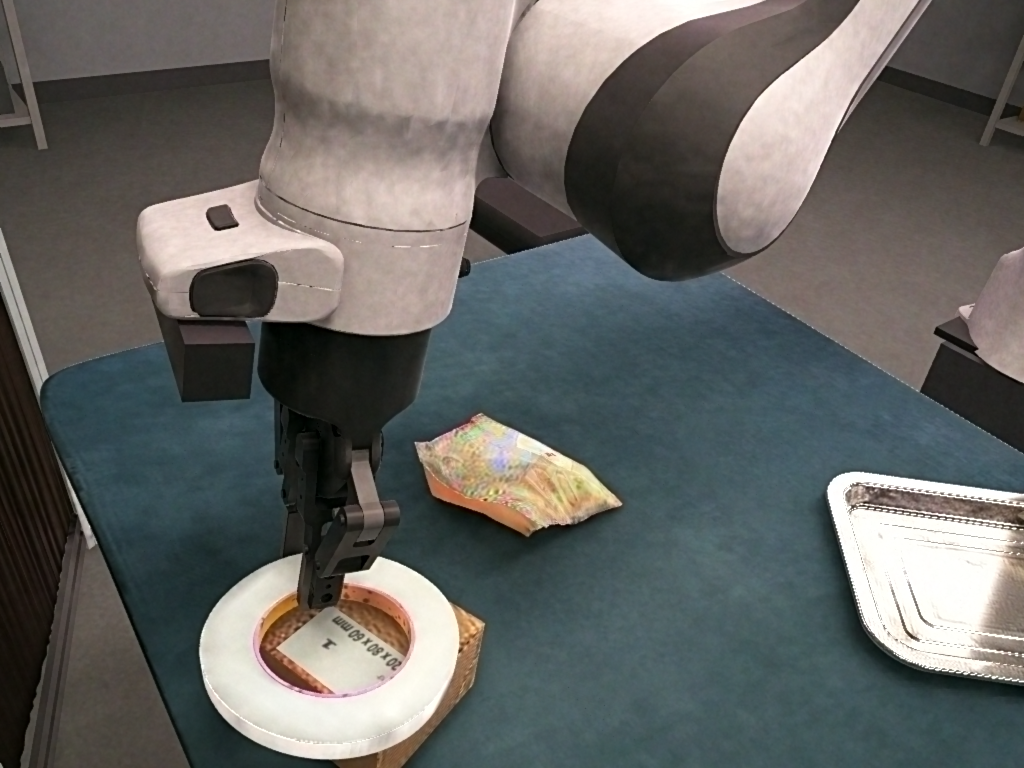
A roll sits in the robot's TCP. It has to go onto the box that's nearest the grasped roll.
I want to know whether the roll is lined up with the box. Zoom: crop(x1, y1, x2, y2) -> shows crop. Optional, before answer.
crop(30, 178, 620, 768)
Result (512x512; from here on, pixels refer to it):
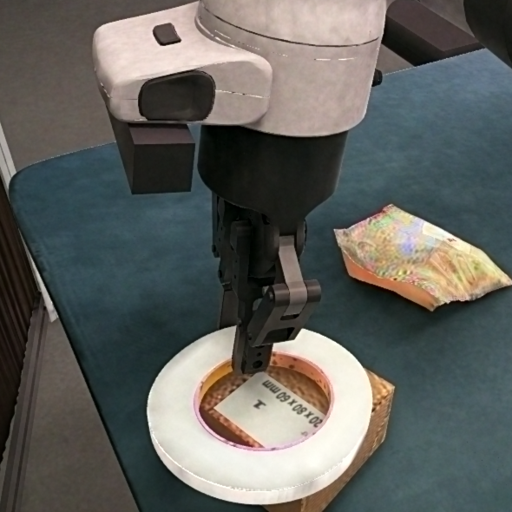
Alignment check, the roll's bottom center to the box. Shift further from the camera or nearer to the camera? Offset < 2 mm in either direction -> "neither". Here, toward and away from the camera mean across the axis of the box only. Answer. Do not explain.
Further
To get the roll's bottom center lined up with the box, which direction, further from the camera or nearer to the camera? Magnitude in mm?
Further, 26 mm
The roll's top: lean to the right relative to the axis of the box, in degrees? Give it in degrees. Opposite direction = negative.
7
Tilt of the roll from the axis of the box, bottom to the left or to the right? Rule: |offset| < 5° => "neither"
Left
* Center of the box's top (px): (281, 384)
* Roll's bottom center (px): (265, 409)
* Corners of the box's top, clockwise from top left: (163, 382), (264, 304), (396, 386), (303, 486)
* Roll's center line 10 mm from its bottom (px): (267, 397)
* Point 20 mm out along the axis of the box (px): (280, 362)
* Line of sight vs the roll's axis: 42°
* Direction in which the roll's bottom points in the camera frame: [-0.19, 0.85, 0.49]
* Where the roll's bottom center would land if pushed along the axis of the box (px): (266, 422)
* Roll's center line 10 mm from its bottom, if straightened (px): (264, 398)
